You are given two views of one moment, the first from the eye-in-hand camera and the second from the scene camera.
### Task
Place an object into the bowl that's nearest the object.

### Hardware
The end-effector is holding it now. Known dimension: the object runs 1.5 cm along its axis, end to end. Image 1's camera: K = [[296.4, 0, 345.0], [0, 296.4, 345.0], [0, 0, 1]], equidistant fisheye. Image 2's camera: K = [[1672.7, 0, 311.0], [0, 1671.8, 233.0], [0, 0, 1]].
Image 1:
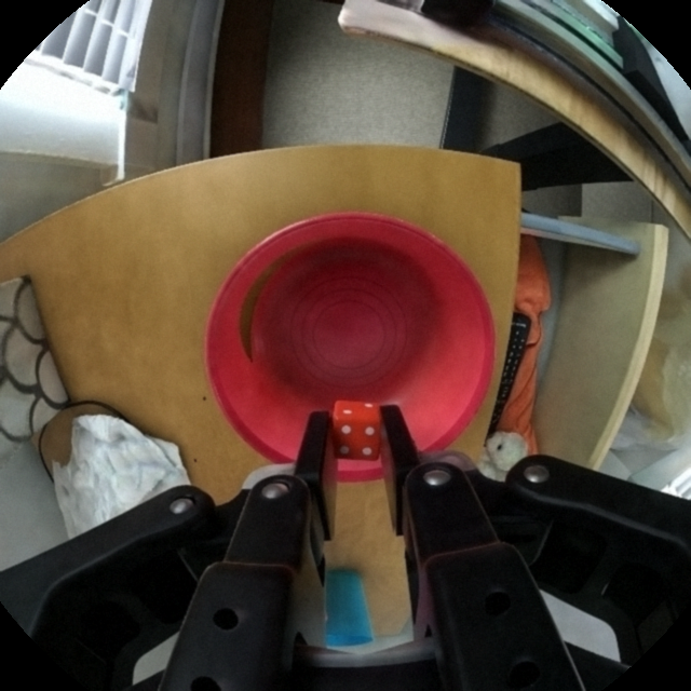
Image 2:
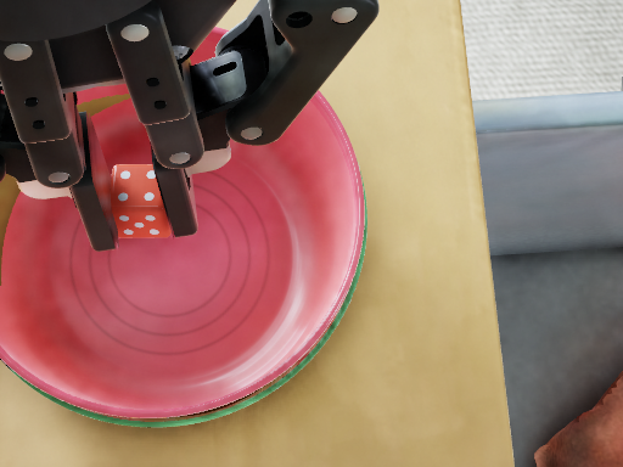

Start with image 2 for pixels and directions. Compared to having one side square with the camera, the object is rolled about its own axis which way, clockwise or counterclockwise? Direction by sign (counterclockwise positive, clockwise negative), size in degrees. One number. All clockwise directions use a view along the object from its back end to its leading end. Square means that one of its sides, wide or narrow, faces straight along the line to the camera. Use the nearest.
-19
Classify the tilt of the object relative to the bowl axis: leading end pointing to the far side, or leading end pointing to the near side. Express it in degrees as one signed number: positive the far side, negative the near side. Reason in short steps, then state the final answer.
If it were straight, the object would be seen about 20° from end-on
It's seen about 34° from end-on
Its back end leans 34 - 20 = 14° to the far side, so its leading end points to the near side
Answer: -14
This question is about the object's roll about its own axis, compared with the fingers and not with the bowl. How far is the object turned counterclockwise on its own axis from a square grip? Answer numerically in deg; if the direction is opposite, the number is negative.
-10
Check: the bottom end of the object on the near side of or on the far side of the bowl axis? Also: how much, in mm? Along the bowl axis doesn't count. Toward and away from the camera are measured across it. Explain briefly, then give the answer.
Image 2: leading end at (146, 216), bowl at (154, 209)
Image 1: leading end at (355, 420), bowl at (354, 375)
Let g be the gap along the axis, d the offset away from image 2's camera, and s the offset to the right in image 2
s ≈ -2.7 mm
In image 2 it looks -1.1 mm out along the axis: 0.35 g + 0.94 d + 0.01 s = -1.1
In image 1 it looks 15.7 mm out along the axis: 0.47 g - 0.87 d - 0.14 s = 15.7
Solving: g = 18.0 mm, d = -7.9 mm
Answer: near side, 7.9 mm
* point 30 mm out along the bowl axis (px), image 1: (360, 422)
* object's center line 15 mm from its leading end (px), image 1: (356, 440)
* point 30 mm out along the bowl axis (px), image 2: (141, 172)
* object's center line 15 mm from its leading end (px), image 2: (137, 186)
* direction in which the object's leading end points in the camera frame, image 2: [0.07, 0.53, 0.85]
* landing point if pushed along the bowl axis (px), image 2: (153, 237)
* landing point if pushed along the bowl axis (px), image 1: (353, 394)
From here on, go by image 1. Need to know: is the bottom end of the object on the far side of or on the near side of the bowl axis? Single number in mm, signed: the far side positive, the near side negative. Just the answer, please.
8.2
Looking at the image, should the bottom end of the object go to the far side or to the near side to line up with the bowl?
near side
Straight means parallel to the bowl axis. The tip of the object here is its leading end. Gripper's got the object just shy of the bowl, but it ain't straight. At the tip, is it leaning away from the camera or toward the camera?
Away
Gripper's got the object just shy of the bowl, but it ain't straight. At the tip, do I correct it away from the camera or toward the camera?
Toward
